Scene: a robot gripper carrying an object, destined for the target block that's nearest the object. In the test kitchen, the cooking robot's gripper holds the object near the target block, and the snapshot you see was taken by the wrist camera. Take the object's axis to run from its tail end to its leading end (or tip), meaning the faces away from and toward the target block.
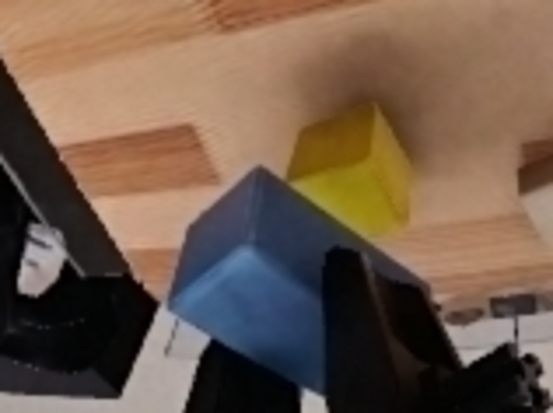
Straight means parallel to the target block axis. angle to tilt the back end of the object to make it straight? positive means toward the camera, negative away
-4.7°
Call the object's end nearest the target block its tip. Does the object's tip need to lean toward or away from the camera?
It needs to lean toward the camera.
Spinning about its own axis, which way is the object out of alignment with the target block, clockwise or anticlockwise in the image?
It's out anticlockwise.
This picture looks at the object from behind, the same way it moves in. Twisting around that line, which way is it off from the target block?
Counterclockwise.
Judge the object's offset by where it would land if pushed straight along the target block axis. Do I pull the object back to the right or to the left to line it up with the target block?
right
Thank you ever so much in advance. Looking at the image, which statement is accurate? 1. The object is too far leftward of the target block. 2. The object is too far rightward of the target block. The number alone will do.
1
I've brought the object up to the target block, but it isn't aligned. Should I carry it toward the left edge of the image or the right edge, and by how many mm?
The right edge, 6.0 mm
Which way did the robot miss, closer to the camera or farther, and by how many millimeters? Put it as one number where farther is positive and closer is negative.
-12.5 mm
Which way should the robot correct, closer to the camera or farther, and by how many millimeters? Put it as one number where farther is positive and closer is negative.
+12.5 mm
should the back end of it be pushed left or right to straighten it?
left
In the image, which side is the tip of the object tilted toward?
Left
